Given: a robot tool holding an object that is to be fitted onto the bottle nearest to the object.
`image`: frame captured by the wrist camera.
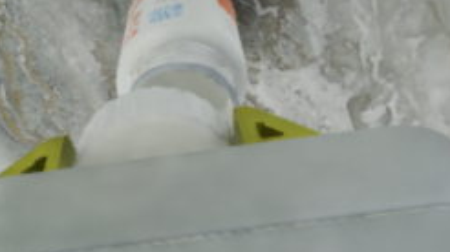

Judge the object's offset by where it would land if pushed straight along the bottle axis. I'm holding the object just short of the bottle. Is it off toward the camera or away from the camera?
It's off toward the camera.
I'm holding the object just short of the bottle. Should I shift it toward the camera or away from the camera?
I should shift it away from the camera.
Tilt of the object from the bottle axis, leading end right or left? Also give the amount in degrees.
2° left
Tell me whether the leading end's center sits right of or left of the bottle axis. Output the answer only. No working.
left
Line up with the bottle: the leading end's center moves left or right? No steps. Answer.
right
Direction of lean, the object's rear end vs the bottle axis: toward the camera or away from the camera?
toward
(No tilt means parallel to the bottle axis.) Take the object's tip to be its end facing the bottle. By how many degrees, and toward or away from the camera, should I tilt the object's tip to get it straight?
7 degrees, toward the camera.
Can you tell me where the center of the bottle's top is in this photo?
(182, 115)
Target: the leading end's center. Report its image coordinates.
(158, 162)
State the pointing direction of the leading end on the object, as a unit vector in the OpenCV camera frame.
[-0.02, -0.43, 0.90]
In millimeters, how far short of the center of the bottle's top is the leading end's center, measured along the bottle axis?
30.9 mm
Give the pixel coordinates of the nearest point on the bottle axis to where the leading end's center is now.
(182, 174)
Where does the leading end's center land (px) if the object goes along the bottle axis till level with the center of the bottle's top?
(161, 104)
